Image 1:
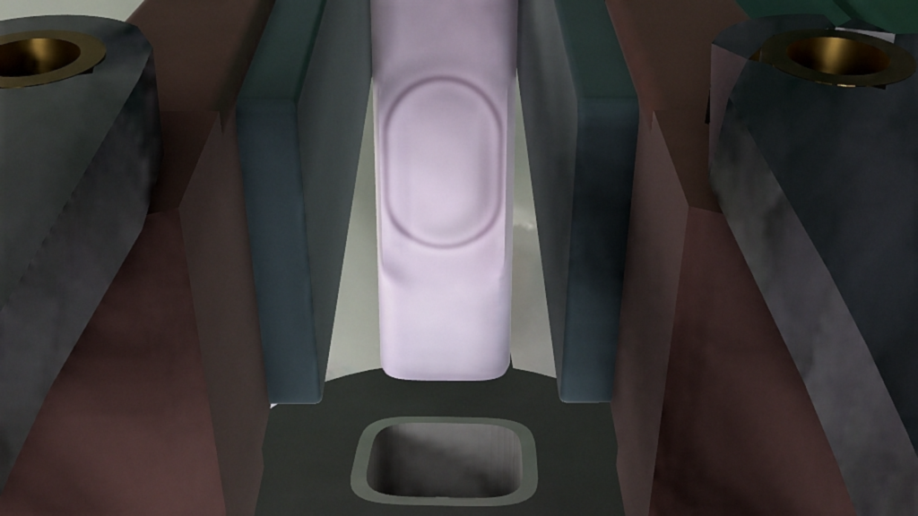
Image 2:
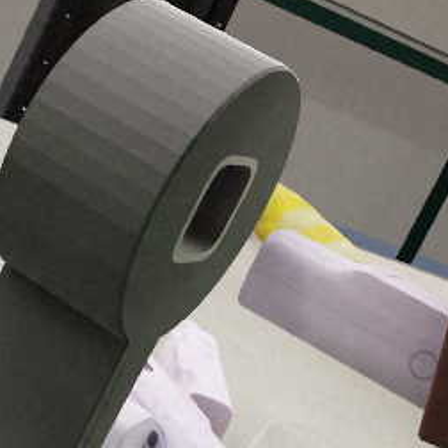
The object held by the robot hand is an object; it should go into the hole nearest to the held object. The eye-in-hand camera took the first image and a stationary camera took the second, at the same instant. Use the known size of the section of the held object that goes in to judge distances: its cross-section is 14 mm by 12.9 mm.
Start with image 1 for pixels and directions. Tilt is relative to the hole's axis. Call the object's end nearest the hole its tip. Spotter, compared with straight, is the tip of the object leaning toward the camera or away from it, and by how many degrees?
Away from the camera, 2.0°

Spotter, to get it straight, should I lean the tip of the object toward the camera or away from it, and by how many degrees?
Toward the camera, 2.0°

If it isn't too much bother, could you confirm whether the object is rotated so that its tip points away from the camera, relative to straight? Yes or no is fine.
Yes

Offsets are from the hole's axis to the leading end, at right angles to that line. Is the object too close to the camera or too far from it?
Too far

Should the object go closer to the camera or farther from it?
Closer
